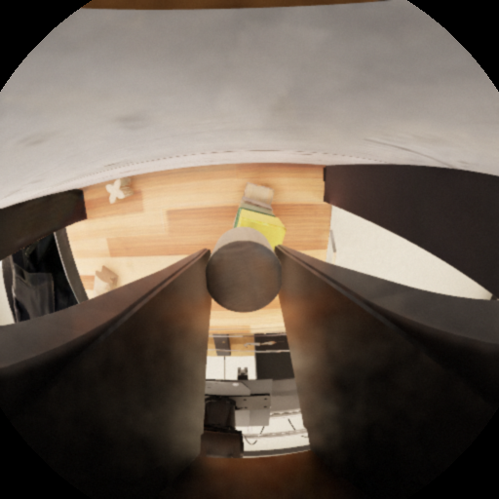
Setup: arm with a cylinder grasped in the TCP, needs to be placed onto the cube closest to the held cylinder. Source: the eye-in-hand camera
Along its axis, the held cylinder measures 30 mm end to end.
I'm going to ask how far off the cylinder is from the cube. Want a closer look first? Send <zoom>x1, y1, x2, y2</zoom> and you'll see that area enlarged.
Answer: <zoom>170, 160, 340, 330</zoom>
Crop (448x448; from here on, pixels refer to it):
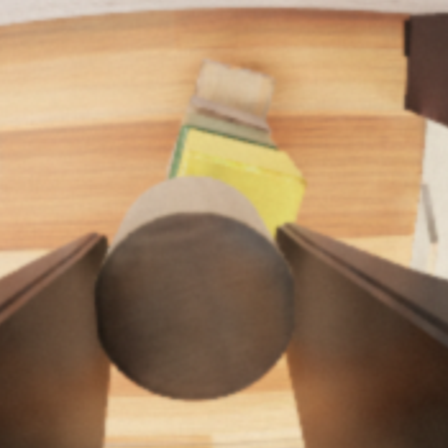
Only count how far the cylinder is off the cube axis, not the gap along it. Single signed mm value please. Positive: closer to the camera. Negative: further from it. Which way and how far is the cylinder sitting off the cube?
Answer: 4
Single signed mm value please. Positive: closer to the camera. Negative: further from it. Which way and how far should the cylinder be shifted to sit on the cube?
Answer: -4
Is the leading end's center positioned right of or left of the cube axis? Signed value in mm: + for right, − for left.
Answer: -9
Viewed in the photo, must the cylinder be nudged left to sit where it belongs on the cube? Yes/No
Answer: No
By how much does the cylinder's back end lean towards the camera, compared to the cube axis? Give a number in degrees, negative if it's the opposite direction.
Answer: 6
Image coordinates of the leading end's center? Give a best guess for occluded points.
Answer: (192, 249)
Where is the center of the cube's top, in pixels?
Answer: (232, 224)
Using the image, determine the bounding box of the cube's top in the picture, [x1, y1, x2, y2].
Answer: [157, 149, 309, 292]
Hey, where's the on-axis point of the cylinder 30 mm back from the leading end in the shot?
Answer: (195, 314)
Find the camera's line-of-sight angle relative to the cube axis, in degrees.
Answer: 20 degrees
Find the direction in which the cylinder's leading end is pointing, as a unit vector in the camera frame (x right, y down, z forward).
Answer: [-0.04, -0.26, 0.96]
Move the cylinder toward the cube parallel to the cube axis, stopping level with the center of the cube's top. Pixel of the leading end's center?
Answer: (193, 209)
